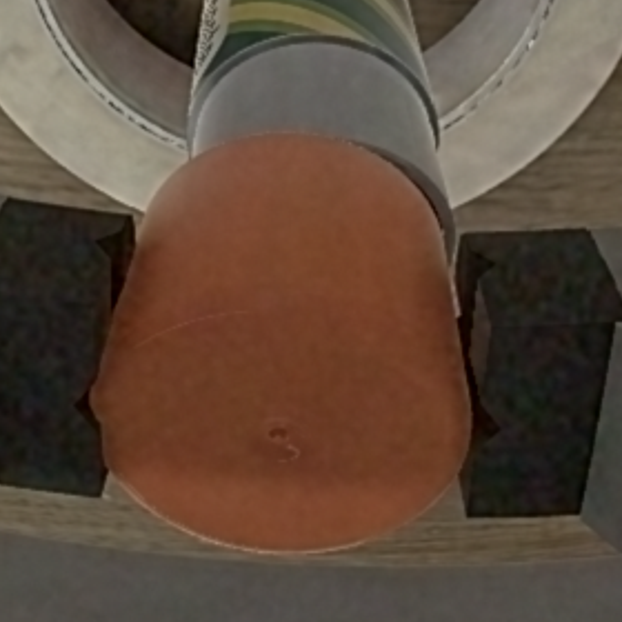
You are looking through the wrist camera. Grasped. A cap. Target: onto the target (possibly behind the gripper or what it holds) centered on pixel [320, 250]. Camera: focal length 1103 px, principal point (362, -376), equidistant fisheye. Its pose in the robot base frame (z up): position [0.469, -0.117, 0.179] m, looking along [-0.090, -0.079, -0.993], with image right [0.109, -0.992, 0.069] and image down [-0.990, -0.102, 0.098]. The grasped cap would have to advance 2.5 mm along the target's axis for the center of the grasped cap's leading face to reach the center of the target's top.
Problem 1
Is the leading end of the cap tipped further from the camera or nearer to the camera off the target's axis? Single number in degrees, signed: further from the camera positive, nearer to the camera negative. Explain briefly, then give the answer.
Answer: Leading end at (290, 261)
20 mm back along its center line: (281, 404)
If it were straight, that would be at (295, 422)
The difference has a component of 17.6 px nearer to the camera
At about 8.9 px/mm, that's 17.6 / 8.9 = 2.0 mm
Its rear end leans asin(2.0 / 20) = 6° that way, so its leading end points further from the camera
Answer: 6
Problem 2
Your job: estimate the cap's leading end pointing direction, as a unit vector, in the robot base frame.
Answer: [-0.09, -0.06, -0.99]
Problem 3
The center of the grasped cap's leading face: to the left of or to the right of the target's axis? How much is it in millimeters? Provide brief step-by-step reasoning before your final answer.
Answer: Leading end at (290, 261), target at (320, 250)
Gap along the axis ≈ 2.5 mm
Pushed straight on, it lands at (290, 244)
Its miss has a component of 29.3 px to the left
Scale that way ≈ 11.29 px/mm
Offset = 29.3 / 11.29 = 2.6 mm
Answer: 2.6 mm left
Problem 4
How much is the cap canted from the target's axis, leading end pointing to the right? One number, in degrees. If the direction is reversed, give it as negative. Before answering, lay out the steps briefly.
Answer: Leading end at (290, 261)
20 mm back along its center line: (281, 404)
If it were straight, that would be at (295, 422)
The difference has a component of 13.0 px to the left
At about 14.07 px/mm, that's 13.0 / 14.07 = 0.9 mm
Its rear end leans asin(0.9 / 20) = 3° that way, so its leading end points to the right
Answer: 3
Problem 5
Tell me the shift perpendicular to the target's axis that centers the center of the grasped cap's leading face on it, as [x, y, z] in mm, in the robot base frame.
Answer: [-0.5, -2.7, 0.0]
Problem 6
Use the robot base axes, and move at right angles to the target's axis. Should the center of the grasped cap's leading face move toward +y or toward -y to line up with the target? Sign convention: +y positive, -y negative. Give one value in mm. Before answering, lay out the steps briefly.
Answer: Move to the right ≈ 2.6 mm, along [0.12, -0.99, 0.00]
Move further from the camera ≈ 0.8 mm, along [-0.99, -0.12, 0.00]
y: 2.6 × -0.99 + 0.8 × -0.12 = -2.7 mm
Answer: -2.7
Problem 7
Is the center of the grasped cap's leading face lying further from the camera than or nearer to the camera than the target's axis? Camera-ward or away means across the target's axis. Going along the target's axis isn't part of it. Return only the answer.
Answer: Nearer
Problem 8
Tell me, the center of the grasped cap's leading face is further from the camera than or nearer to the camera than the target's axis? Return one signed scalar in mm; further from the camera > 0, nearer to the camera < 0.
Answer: -0.8
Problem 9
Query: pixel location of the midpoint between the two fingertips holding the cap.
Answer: (294, 291)
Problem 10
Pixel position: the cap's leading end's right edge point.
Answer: (444, 257)
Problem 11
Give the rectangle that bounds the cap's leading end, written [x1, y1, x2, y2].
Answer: [139, 131, 444, 375]
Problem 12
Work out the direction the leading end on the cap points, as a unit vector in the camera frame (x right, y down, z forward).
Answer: [-0.02, 0.00, 1.00]
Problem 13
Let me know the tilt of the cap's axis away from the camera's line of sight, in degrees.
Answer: 33
